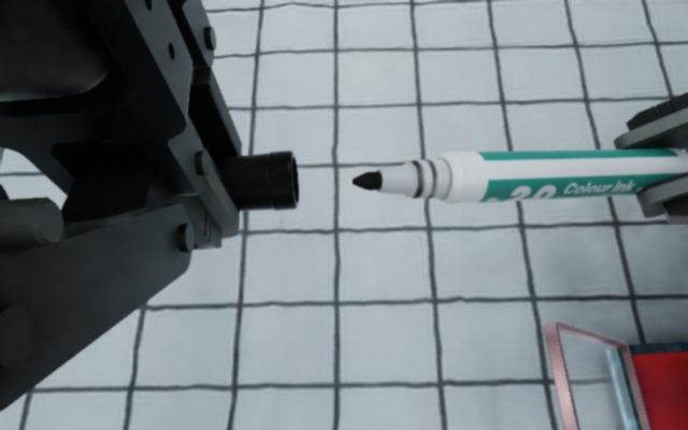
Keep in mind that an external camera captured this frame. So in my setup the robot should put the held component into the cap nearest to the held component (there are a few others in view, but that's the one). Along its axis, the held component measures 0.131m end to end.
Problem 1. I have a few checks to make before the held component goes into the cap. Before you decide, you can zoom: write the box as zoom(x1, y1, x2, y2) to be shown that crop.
zoom(280, 60, 480, 260)
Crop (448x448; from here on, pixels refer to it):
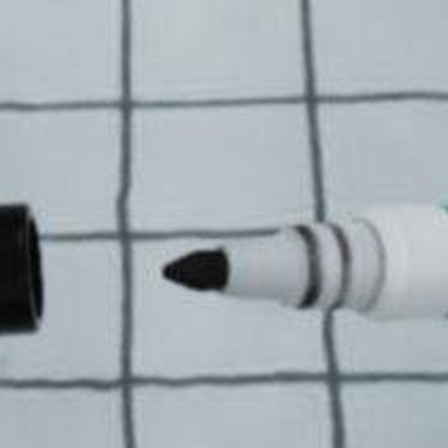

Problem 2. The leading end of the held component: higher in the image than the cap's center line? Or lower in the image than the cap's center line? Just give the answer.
lower

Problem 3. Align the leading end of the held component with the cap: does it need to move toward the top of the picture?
yes

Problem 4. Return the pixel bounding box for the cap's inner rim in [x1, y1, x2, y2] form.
[28, 216, 42, 320]

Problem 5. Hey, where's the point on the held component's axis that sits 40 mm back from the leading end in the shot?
(425, 263)

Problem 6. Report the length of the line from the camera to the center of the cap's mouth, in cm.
14.4 cm

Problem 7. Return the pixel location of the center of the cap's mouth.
(35, 268)

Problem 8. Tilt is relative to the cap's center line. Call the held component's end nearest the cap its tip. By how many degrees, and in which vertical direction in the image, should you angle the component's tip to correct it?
2° down

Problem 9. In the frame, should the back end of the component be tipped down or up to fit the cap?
up

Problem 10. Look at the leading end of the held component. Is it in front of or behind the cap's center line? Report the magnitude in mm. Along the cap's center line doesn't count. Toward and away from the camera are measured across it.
Unclear from this view: probably between 0 mm and 12 mm behind. I'd look again from closer, or from another side.

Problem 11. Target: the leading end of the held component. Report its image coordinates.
(164, 272)

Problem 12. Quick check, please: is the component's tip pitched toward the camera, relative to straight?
Yes

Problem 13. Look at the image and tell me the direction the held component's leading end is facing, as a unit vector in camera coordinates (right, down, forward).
[-0.93, 0.05, -0.36]

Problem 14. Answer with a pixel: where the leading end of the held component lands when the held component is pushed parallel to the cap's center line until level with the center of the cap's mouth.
(42, 280)
